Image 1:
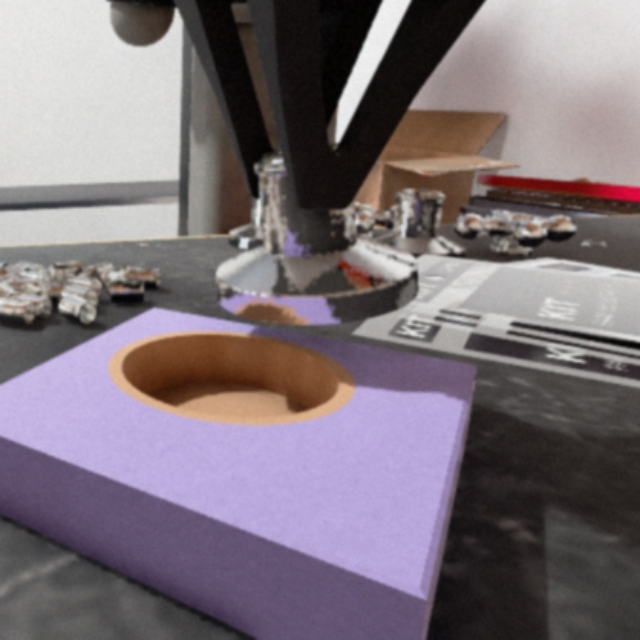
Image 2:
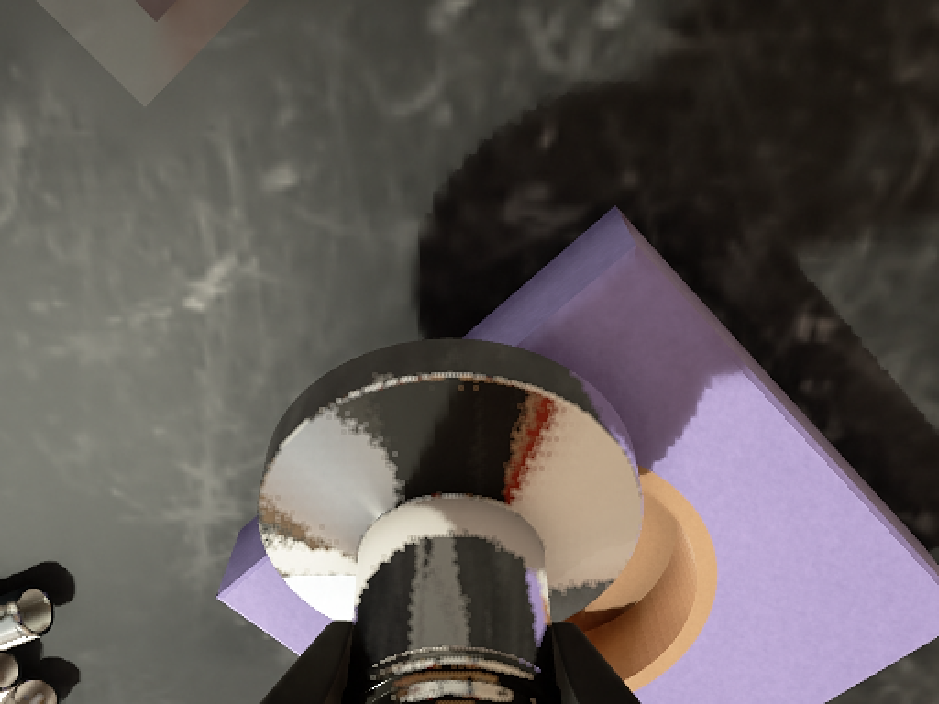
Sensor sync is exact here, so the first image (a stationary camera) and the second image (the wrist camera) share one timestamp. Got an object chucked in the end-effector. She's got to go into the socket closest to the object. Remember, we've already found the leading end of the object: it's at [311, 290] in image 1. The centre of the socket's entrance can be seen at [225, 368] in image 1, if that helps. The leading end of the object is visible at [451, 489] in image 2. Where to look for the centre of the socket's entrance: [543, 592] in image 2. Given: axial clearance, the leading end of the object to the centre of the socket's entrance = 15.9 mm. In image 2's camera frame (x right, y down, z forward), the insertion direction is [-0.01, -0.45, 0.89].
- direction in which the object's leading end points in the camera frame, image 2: [-0.02, -0.58, 0.82]
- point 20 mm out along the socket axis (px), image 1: [228, 299]
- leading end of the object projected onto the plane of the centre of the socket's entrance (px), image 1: [308, 339]
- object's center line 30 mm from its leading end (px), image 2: [450, 658]
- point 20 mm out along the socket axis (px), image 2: [553, 675]

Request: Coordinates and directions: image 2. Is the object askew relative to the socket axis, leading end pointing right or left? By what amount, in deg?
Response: 0°

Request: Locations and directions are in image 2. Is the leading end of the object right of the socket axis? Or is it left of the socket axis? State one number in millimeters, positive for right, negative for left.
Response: -14.4

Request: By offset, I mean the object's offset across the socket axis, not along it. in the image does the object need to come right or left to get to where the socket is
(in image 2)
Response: right

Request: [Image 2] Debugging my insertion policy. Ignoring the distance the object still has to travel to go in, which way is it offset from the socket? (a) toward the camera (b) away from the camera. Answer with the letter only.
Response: a
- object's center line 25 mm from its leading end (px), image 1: [306, 210]

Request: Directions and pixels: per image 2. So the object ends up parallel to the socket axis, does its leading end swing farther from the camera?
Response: yes

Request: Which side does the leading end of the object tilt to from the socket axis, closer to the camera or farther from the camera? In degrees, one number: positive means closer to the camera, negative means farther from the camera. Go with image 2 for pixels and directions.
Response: 9
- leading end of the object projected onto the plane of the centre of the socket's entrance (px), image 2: [452, 434]
